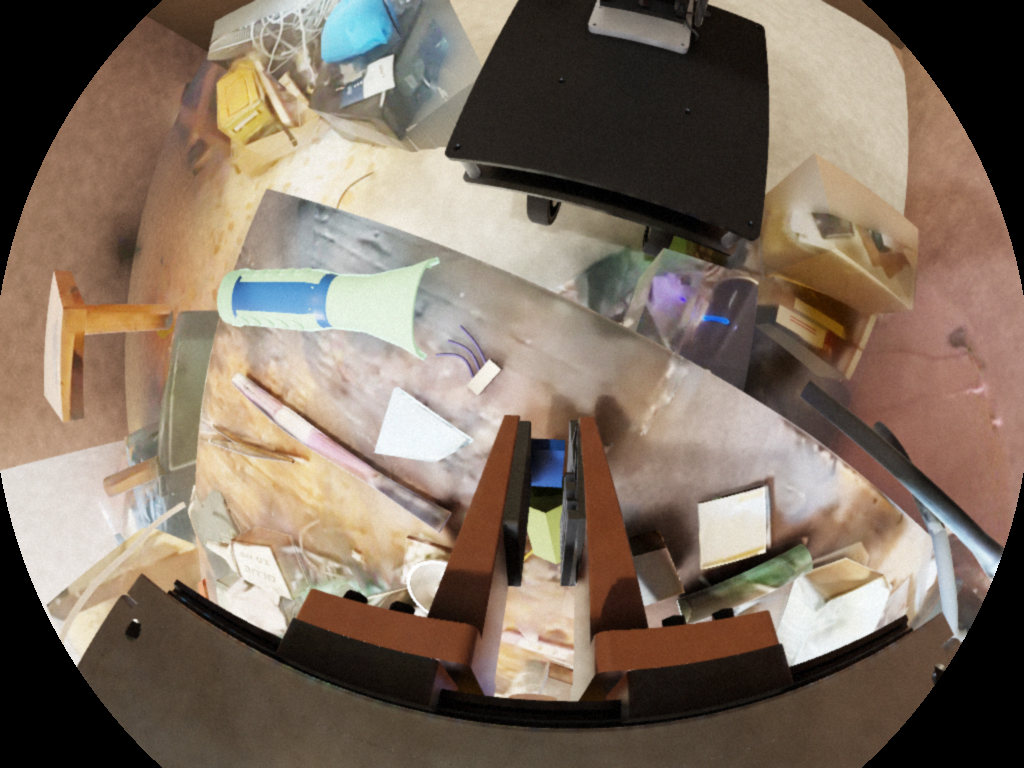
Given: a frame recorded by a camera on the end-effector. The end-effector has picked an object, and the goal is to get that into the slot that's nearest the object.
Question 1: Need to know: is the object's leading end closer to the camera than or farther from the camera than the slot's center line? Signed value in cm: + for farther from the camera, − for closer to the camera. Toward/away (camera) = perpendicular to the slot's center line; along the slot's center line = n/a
-0.20
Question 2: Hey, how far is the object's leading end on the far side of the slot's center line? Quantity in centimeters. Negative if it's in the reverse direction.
-0.20
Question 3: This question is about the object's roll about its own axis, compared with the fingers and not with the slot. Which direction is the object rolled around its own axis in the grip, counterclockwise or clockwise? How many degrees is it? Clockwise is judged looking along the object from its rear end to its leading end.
Clockwise, 2 degrees
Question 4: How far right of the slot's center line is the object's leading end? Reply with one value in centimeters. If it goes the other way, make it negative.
0.03
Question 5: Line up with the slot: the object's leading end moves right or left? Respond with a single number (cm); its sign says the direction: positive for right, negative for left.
-0.03
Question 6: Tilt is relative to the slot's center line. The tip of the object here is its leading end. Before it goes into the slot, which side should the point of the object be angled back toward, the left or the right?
It should be angled back toward the right.
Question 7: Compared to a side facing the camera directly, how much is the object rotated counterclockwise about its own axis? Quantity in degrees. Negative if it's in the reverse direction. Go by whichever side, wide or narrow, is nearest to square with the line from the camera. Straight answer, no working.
-3
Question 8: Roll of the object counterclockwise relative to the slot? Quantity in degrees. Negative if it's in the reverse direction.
-2
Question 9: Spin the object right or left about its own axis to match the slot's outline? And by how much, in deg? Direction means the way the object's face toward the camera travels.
Right, 2 degrees
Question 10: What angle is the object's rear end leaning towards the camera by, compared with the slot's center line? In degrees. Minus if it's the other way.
13
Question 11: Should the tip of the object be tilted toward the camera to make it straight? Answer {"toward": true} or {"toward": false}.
{"toward": true}
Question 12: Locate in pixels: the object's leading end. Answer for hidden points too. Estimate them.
(545, 481)
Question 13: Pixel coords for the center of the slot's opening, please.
(546, 491)
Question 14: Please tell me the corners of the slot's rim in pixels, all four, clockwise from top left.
(531, 487), (563, 484), (562, 494), (530, 497)
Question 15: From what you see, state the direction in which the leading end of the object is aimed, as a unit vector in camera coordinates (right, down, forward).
[0.06, 0.77, 0.64]
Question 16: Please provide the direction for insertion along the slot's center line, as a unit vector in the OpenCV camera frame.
[0.20, 0.88, 0.44]
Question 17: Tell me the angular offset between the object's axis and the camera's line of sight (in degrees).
35 degrees
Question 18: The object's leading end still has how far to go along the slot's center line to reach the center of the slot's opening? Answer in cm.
0.62 cm
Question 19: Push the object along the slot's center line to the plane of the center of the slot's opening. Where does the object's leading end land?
(548, 495)
